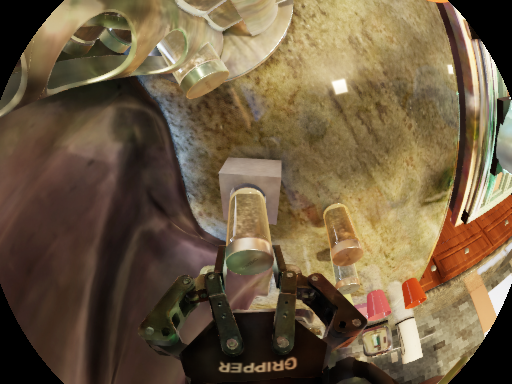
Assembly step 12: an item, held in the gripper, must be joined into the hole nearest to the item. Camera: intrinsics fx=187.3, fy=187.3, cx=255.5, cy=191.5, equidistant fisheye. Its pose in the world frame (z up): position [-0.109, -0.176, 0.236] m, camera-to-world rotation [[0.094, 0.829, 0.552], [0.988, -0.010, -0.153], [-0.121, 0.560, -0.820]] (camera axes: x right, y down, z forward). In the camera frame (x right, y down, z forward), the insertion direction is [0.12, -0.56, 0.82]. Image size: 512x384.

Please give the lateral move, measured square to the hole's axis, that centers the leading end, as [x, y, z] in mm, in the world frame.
[-0.2, 0.0, 0.0]
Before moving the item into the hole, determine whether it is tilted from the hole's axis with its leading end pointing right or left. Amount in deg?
Left, 10.2 degrees
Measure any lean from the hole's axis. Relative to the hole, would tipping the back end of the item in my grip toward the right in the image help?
No
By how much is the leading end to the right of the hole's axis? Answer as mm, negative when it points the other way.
0.1
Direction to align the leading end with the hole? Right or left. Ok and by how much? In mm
Left, 0.1 mm
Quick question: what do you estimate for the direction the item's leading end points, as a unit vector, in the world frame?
[-0.03, -0.18, -0.98]
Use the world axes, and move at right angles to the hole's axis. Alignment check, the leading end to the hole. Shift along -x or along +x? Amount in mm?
-x, 0.2 mm
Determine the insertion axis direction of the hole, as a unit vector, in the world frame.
[0.00, 0.00, -1.00]
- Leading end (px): [247, 201]
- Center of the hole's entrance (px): [247, 198]
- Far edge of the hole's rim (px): [244, 211]
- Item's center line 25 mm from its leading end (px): [247, 214]
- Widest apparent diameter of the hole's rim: 36 px
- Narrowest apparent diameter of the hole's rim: 29 px
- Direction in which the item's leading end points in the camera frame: [-0.06, -0.57, 0.82]
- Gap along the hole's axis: 4.8 mm
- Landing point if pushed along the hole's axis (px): [247, 198]
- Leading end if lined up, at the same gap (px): [247, 201]
